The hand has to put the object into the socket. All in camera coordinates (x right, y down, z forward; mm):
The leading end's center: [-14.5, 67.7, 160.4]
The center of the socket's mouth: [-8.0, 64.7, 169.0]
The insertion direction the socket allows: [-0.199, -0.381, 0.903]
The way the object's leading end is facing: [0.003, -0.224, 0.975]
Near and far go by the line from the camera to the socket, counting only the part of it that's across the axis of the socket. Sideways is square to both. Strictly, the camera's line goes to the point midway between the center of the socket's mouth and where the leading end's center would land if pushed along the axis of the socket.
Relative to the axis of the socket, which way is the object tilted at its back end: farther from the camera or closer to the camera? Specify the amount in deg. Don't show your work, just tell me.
closer, 11°

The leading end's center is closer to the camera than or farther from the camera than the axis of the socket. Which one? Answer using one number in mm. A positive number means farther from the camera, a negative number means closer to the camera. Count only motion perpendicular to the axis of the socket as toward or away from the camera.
-1.4

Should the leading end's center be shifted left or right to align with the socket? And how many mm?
right, 8.0 mm

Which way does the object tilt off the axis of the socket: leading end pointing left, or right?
right
